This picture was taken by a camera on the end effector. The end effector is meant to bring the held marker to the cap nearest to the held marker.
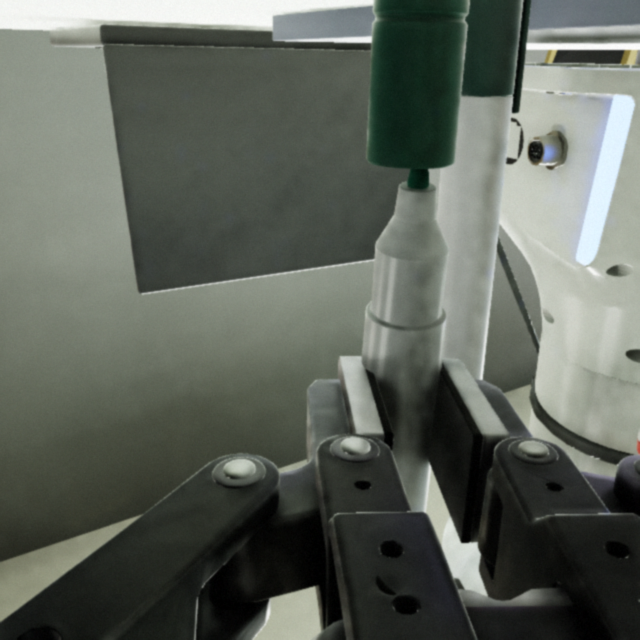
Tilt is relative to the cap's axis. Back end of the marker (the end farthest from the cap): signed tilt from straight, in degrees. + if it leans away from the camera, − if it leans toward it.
7.0°
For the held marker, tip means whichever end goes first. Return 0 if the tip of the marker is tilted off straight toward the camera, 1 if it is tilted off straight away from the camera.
0
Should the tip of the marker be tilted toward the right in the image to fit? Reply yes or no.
no
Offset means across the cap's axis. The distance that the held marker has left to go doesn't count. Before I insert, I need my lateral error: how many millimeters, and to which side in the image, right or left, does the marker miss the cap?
2 mm, right
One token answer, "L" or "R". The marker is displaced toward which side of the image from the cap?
R
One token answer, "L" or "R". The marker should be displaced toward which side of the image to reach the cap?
L
